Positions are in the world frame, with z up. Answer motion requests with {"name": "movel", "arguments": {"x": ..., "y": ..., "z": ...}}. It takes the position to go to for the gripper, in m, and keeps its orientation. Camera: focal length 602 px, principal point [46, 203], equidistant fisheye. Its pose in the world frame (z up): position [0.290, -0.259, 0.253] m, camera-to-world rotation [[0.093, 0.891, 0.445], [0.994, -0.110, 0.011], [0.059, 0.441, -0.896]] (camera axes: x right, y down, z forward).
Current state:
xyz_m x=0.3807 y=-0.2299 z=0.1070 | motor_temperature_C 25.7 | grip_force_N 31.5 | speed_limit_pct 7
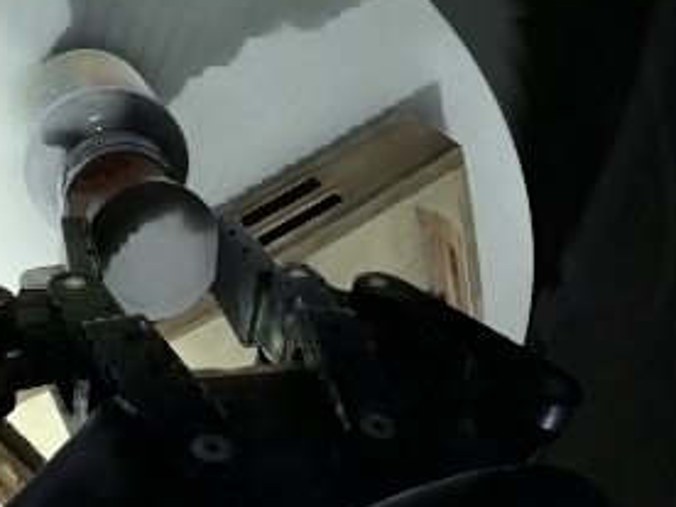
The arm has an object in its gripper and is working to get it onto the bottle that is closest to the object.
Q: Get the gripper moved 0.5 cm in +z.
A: {"name": "movel", "arguments": {"x": 0.3807, "y": -0.2299, "z": 0.1120}}
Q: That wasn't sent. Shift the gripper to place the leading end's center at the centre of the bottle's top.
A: {"name": "movel", "arguments": {"x": 0.3721, "y": -0.2350, "z": 0.0974}}
